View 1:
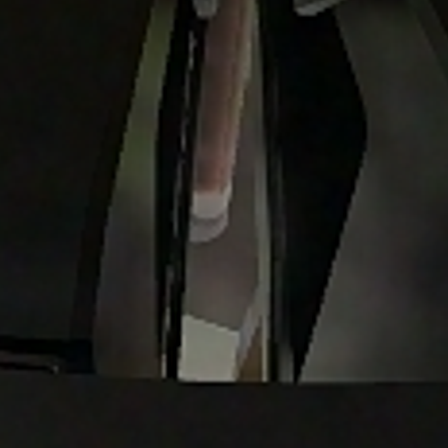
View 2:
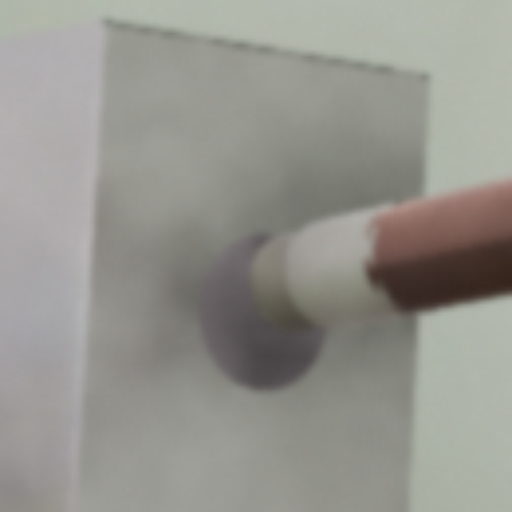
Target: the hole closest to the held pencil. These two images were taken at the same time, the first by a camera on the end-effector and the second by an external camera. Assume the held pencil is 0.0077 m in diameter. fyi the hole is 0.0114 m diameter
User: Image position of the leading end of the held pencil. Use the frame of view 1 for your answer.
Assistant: (205, 211)
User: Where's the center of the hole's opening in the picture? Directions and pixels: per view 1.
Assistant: (196, 214)
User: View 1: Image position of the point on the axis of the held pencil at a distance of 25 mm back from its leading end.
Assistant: (210, 147)
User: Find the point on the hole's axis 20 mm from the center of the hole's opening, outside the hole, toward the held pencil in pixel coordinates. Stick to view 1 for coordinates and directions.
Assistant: (200, 157)
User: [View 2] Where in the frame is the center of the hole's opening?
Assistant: (264, 312)
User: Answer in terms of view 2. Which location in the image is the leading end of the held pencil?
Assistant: (282, 285)
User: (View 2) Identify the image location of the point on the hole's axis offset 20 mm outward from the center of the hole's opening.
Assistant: (434, 303)
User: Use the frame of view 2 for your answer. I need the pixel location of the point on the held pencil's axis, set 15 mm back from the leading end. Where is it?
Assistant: (409, 257)
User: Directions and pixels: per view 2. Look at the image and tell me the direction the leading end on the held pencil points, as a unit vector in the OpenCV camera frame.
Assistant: [-0.61, 0.14, 0.78]
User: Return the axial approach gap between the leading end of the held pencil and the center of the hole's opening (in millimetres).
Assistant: 5.1
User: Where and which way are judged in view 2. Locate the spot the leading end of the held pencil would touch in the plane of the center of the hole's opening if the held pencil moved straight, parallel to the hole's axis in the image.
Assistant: (242, 287)
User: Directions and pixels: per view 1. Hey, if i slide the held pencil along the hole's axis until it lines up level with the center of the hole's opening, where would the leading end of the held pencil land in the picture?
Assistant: (204, 225)
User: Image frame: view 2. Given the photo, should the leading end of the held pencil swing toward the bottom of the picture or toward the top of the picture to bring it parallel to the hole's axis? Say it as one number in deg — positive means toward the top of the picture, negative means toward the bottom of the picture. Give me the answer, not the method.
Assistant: 5
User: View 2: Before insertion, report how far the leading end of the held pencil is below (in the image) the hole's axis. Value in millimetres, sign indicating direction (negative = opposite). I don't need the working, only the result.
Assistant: -1.9
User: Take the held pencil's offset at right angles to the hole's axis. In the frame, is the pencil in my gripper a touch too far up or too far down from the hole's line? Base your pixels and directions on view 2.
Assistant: up
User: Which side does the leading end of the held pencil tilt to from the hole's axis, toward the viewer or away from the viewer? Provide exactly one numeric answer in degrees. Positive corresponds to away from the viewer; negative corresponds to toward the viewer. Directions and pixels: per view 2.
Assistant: 0
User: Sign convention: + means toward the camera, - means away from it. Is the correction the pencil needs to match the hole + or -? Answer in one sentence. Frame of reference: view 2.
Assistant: The correction is -.
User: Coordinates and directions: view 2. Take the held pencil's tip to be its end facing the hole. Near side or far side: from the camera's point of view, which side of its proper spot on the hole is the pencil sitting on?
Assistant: Near side
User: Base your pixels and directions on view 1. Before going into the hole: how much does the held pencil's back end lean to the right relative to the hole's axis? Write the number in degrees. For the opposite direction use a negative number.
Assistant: 0
